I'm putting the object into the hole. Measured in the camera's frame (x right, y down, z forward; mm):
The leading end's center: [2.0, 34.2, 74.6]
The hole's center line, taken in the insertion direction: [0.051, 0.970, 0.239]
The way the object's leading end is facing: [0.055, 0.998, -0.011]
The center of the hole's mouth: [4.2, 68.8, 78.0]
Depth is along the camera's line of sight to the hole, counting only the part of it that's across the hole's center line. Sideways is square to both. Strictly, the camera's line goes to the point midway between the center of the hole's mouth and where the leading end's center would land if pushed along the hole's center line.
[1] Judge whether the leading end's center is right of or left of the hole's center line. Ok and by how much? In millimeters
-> 0 mm
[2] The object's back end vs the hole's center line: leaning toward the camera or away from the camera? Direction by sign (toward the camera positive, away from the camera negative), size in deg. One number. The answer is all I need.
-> -14
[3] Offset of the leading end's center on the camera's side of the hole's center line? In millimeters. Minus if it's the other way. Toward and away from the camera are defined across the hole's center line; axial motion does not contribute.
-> -5
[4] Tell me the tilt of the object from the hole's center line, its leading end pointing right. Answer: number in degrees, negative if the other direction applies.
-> 0
